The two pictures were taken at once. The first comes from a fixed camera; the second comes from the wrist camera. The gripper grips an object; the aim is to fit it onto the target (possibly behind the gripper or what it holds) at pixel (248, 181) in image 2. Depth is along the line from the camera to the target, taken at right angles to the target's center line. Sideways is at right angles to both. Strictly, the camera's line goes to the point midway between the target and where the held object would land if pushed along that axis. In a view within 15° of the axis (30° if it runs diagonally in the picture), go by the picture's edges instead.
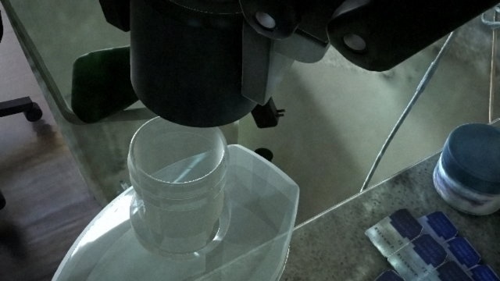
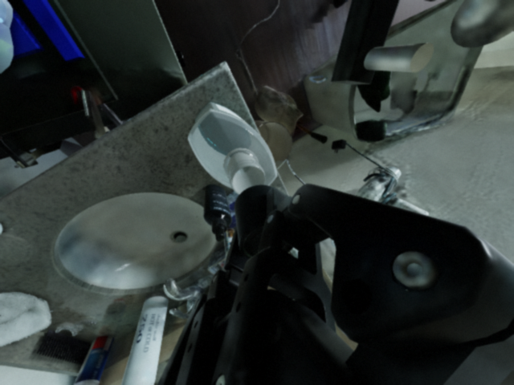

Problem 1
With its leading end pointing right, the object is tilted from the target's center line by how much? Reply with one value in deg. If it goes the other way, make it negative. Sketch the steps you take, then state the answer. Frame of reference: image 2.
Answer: Leading end at [258, 205]
20 mm back along its center line: [263, 221]
If it were straight, that would be at [265, 219]
The difference has a component of 3.0 px left
At about 1.32 px/mm, that's 3.0 / 1.32 = 2.3 mm
Its rear end leans asin(2.3 / 20) = 7° that way, so its leading end points right
=> 7

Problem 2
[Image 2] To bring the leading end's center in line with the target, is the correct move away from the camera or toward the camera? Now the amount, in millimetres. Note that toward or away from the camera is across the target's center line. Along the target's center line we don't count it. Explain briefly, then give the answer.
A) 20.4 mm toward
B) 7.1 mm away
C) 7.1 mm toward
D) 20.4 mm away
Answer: Image 2: leading end at [258, 205], target at [248, 181]
Image 1: leading end at [198, 77], target at [178, 146]
Let g be the gap along the axis, d the offset away from image 2's camera, and s the offset to the right in image 2
s ≈ -1.3 mm
In image 2 it looks 21.5 mm out along the axis: 0.49 g + 0.87 d + 0.01 s = 21.5
In image 1 it looks 7.1 mm across the axis (right is positive): 0.94 d - 0.35 s = 7.1
Solving: g = 31.4 mm, d = 7.1 mm
=> C
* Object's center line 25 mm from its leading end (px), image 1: [206, 15]
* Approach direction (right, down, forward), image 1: [-0.07, 0.66, 0.75]
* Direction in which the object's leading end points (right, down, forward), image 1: [-0.16, 0.60, 0.79]
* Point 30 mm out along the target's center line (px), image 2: [256, 197]
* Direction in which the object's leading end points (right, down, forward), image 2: [-0.17, -0.57, 0.80]
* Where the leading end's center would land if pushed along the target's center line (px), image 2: [250, 187]
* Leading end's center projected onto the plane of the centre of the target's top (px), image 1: [198, 142]
